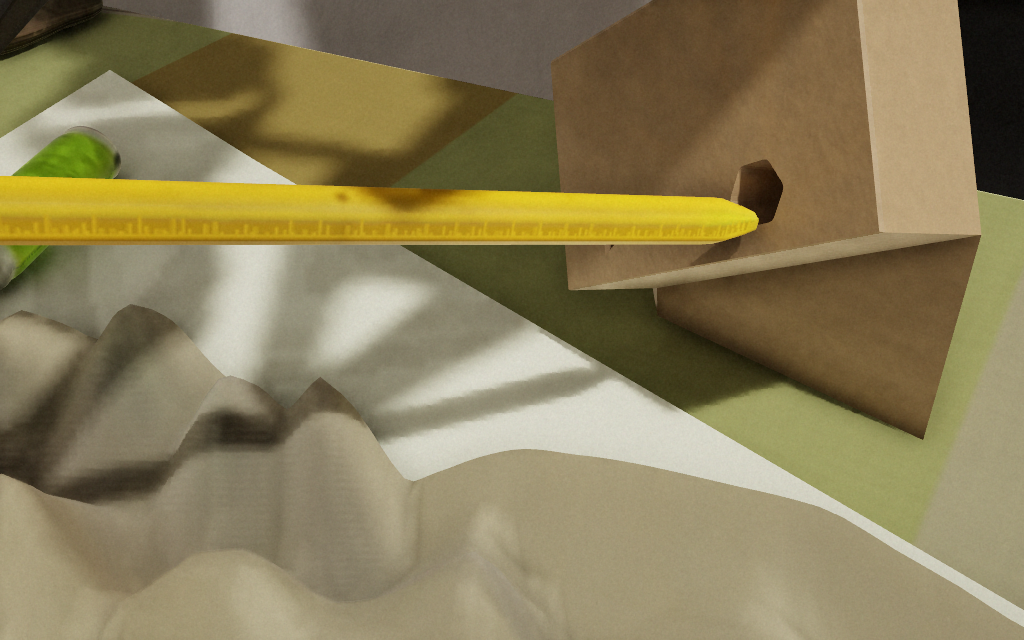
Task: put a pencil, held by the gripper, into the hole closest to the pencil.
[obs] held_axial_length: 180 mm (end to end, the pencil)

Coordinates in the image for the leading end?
[753, 221]
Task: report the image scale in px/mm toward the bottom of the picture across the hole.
6.2
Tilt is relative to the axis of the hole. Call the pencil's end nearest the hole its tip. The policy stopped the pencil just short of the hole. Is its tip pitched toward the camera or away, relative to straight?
Its tip is pitched toward the camera.
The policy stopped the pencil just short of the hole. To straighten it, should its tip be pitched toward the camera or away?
Its tip should be pitched away from the camera.
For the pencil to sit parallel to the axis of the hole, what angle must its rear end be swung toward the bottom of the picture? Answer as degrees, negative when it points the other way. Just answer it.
-1
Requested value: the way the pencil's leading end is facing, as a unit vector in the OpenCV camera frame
[0.90, -0.04, 0.44]
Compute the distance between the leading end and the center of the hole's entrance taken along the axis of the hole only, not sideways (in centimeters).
0.09
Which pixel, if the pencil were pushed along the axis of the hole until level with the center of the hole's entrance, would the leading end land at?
[757, 221]
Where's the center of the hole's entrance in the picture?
[755, 193]
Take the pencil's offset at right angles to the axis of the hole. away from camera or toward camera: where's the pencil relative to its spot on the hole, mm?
toward camera, 0.7 mm
